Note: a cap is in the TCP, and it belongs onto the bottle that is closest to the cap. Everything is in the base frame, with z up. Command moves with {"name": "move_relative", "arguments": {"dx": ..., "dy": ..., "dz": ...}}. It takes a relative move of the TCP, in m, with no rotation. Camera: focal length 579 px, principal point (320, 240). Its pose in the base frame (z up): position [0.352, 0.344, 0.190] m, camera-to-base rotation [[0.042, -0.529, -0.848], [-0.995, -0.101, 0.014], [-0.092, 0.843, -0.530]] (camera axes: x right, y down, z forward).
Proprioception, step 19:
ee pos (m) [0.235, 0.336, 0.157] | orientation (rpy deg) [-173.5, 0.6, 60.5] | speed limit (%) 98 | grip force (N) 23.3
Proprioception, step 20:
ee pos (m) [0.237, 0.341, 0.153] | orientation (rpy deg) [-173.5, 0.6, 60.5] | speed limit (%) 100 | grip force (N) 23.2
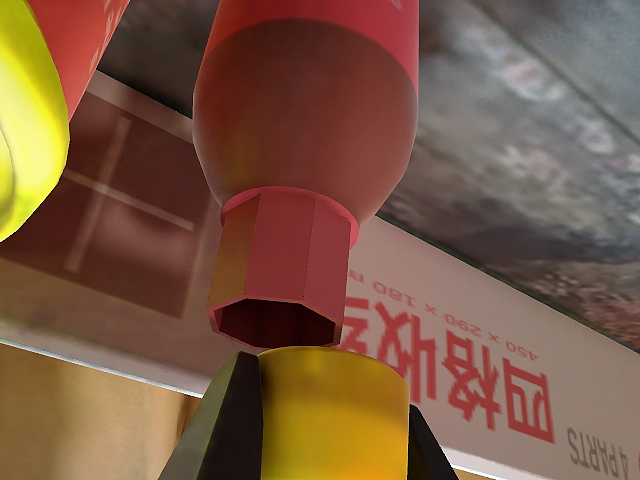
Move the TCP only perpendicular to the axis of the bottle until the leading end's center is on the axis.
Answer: {"name": "move_relative", "arguments": {"dx": 0.006, "dy": 0.011, "dz": 0.000}}

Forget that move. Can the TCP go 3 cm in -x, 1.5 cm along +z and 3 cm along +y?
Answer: {"name": "move_relative", "arguments": {"dx": -0.030, "dy": 0.030, "dz": 0.015}}

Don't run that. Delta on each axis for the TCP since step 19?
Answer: [0.002, 0.005, -0.004]
